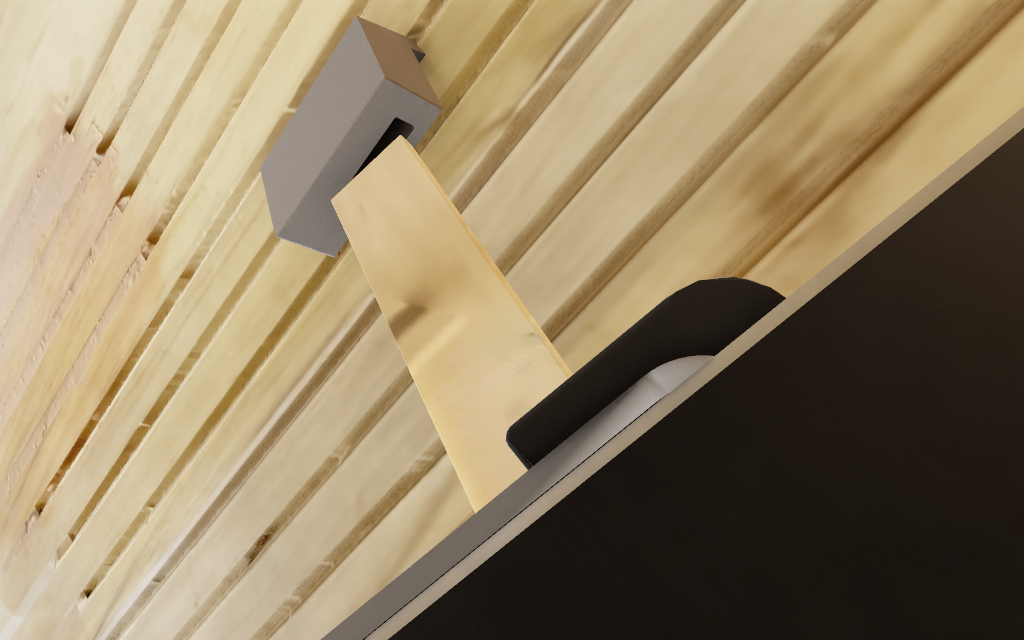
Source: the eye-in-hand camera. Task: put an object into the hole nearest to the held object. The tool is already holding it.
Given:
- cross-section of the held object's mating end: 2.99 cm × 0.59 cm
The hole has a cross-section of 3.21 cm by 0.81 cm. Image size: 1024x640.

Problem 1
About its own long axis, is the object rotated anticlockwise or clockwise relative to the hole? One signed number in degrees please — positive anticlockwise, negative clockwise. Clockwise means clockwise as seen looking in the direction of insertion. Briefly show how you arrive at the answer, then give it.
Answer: Across its leading end, its midline runs from (336, 206) to (405, 138)
Matched to the hole, that would run from (347, 212) to (395, 131)
So it's rolled about 15° clockwise
Final answer: -15
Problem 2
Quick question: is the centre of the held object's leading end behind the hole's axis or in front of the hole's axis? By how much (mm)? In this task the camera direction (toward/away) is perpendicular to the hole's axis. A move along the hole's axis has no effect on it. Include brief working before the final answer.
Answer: Leading end at (371, 172), hole at (379, 158)
Gap along the axis ≈ 23.9 mm
Pushed straight in, it lands at (355, 131)
Its miss has a component of 34.1 px toward the viewer
Scale that way ≈ 2.55 px/mm
Offset = 34.1 / 2.55 = 13.4 mm
Final answer: In front, 13.4 mm
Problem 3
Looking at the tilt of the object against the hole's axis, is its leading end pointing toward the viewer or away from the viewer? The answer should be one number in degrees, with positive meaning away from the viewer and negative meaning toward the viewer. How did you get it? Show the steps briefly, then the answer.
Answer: If it were straight, the object would be seen about 36° from end-on
It's seen about 29° from end-on
Its back end leans 36 - 29 = 7° toward the viewer, so its leading end points away from the viewer
Final answer: 7
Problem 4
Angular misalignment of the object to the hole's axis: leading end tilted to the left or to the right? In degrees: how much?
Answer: Left, 5°
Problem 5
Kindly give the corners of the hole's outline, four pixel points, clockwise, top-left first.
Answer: (395, 116), (415, 126), (364, 197), (344, 189)
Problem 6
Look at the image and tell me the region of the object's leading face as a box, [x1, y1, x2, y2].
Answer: [330, 132, 411, 211]
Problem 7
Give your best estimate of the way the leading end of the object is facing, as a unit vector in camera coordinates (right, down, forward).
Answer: [-0.38, -0.58, 0.72]
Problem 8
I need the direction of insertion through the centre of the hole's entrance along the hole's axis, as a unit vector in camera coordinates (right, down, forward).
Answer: [-0.33, -0.69, 0.64]
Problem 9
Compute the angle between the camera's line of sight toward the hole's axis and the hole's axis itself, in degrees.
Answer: 36°
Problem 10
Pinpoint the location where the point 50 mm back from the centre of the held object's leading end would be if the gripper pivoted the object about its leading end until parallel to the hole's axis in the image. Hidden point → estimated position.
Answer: (412, 279)
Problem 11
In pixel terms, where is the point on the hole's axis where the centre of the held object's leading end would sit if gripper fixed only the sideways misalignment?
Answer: (396, 200)
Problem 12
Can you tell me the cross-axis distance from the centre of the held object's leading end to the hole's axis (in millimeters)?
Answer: 14.0 mm
